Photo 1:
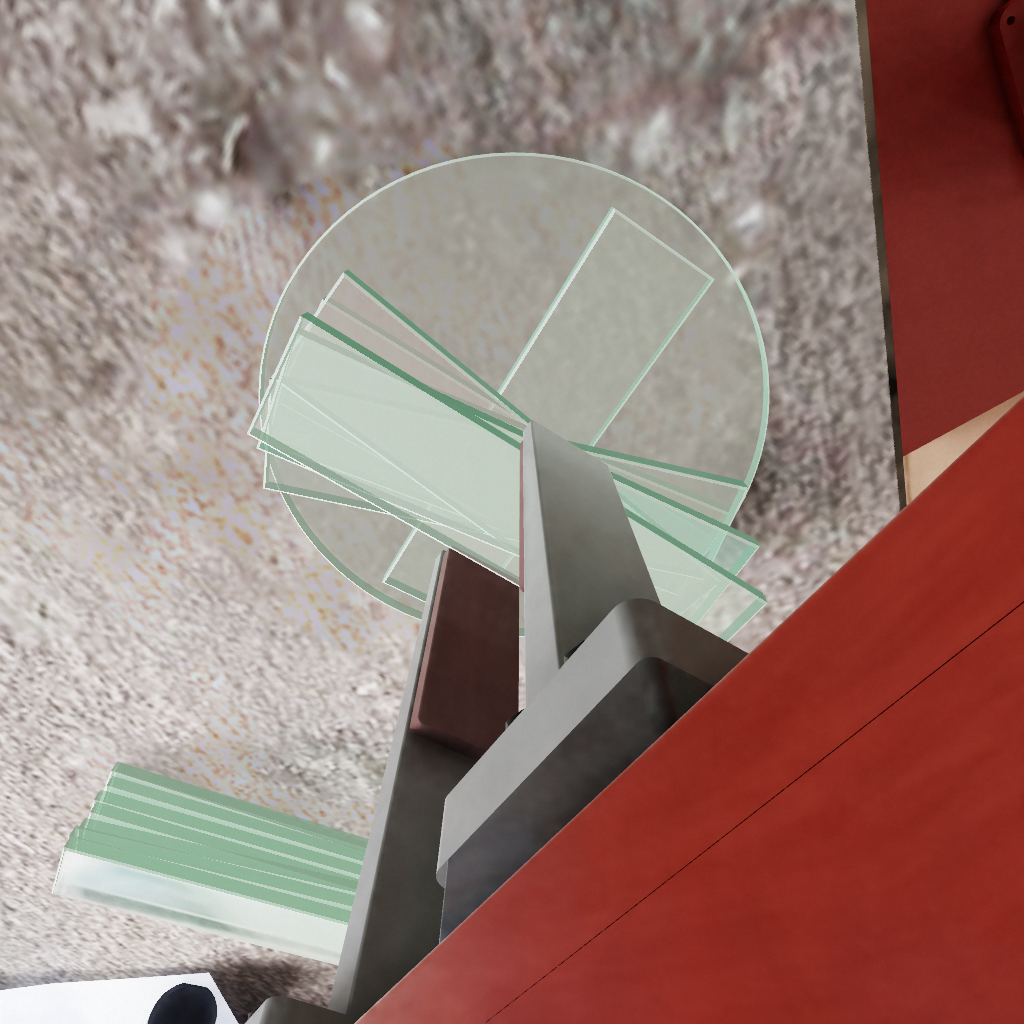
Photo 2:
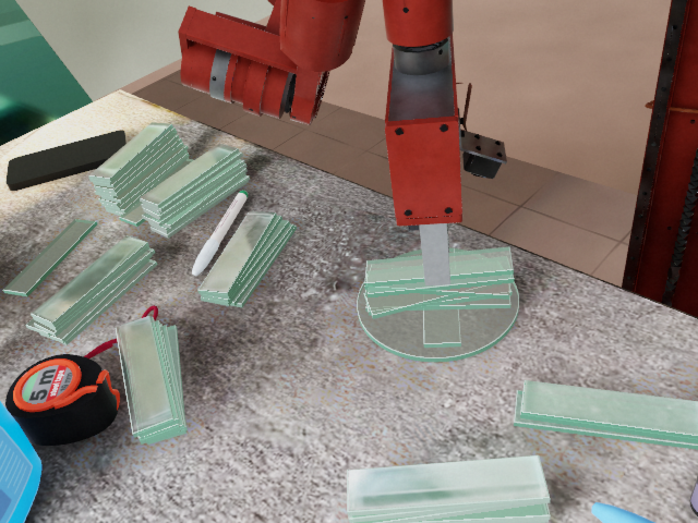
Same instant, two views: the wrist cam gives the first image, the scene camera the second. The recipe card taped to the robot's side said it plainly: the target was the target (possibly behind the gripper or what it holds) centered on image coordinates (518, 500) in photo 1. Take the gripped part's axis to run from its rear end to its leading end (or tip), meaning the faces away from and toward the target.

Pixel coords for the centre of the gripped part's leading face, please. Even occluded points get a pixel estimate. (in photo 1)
[518, 513]

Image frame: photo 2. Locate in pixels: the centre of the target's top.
[438, 274]

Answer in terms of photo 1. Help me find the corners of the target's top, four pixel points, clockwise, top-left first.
[291, 330], [762, 546], [694, 631], [253, 449]

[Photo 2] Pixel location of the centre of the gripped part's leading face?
[437, 269]

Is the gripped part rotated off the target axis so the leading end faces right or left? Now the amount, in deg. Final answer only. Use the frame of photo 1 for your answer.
Right, 4°

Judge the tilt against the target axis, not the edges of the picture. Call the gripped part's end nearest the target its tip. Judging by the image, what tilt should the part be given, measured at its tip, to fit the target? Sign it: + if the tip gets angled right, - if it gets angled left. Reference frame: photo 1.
-4°

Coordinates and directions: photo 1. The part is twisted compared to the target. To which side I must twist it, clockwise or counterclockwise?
Counterclockwise

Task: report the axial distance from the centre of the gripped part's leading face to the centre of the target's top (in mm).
6 mm

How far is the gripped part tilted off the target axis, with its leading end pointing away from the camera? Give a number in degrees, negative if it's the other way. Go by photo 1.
+2

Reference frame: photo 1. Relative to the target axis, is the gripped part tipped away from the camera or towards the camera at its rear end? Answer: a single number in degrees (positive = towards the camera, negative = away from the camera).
+2

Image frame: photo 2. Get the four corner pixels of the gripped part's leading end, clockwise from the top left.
[367, 264], [510, 250], [513, 274], [365, 287]

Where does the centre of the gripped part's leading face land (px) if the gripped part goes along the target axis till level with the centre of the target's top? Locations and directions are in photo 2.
[438, 274]

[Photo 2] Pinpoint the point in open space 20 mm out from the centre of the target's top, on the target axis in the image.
[436, 256]

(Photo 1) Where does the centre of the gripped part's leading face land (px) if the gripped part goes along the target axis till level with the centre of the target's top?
[518, 500]

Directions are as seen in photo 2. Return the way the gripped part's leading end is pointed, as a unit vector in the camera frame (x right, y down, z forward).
[0.20, 0.76, 0.62]
